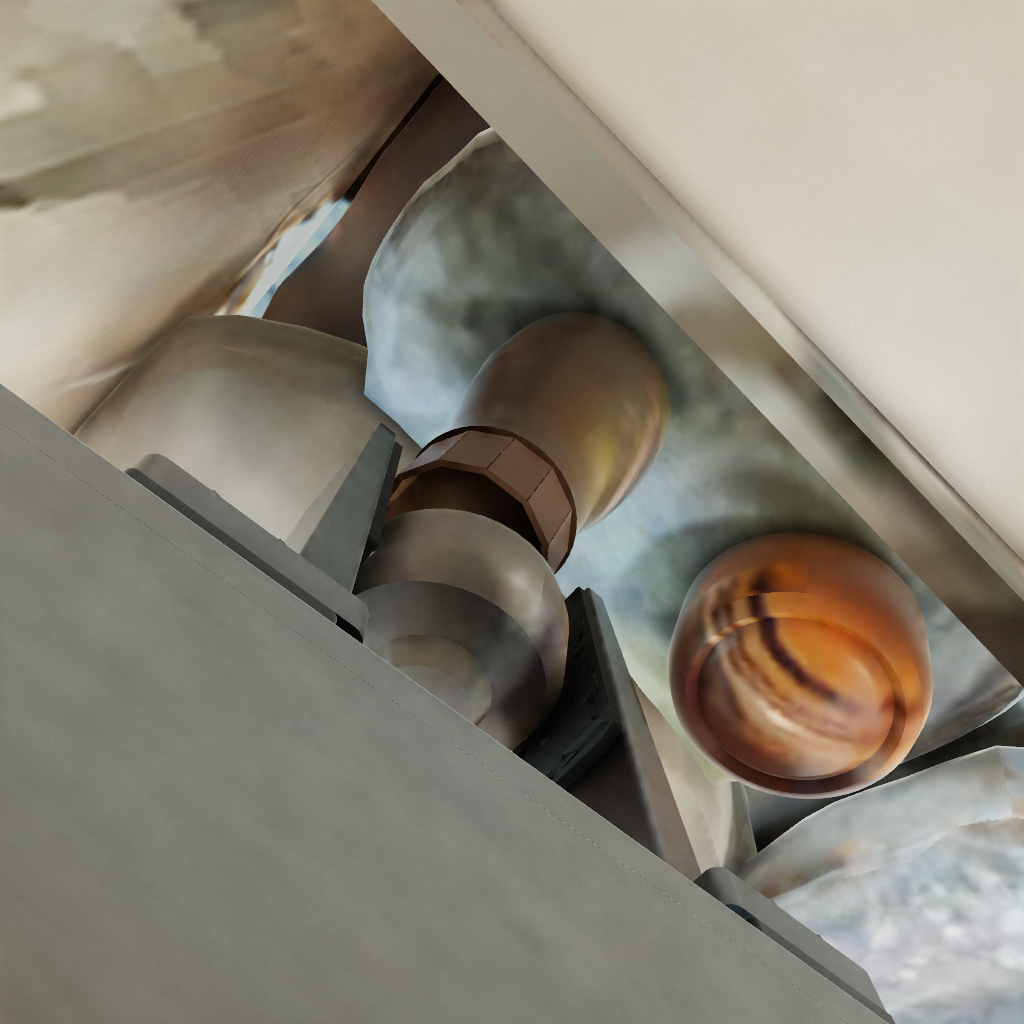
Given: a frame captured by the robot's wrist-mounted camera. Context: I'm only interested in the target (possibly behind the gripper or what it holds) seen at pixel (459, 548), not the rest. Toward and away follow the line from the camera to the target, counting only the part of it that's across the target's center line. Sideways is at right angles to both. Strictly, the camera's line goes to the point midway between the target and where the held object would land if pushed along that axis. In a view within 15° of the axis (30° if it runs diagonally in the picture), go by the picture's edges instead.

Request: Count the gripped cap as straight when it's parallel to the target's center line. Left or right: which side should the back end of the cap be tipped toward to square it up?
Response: Left
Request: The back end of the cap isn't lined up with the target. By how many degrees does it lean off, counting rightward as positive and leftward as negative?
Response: +12°
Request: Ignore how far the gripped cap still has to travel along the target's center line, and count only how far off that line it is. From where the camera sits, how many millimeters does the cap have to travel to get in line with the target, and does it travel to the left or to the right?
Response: 6 mm, to the left
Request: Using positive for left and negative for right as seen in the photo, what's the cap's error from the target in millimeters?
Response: -6 mm
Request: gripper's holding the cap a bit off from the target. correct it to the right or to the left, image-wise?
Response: to the left
